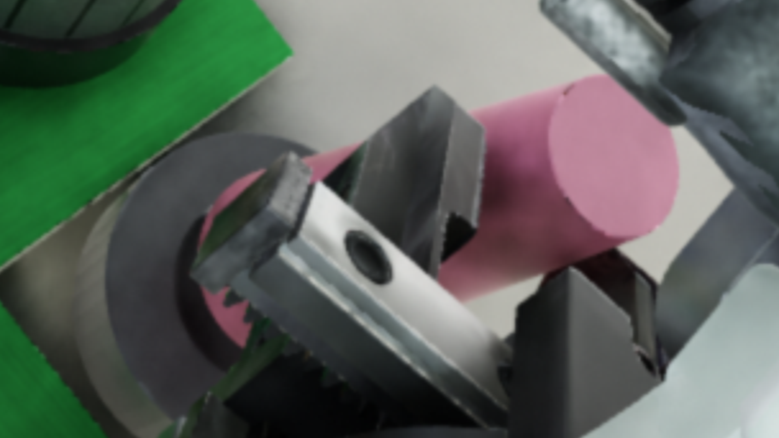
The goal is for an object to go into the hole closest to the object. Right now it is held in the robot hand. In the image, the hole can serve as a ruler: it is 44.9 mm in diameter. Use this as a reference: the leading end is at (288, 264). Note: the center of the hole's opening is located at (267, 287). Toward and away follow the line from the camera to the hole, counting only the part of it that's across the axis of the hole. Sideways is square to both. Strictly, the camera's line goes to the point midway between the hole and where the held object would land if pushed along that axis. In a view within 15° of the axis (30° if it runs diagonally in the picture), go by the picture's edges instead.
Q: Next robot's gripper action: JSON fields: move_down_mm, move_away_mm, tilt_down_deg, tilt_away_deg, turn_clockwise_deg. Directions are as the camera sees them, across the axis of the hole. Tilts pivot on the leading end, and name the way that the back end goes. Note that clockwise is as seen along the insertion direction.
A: {"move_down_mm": 2.2, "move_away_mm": 3.3, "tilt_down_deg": -5, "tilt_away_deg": 1, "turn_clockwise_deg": 0}
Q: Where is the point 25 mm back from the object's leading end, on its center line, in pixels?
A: (345, 245)
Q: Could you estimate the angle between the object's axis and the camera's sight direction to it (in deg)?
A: 28
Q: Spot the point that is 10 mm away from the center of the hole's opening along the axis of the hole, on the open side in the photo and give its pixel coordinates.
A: (285, 277)
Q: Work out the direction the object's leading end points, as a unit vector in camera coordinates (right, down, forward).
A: [-0.49, 0.21, 0.85]
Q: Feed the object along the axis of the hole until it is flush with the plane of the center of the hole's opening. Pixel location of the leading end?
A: (251, 285)
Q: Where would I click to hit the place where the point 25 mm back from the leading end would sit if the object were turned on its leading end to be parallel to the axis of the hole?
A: (342, 234)
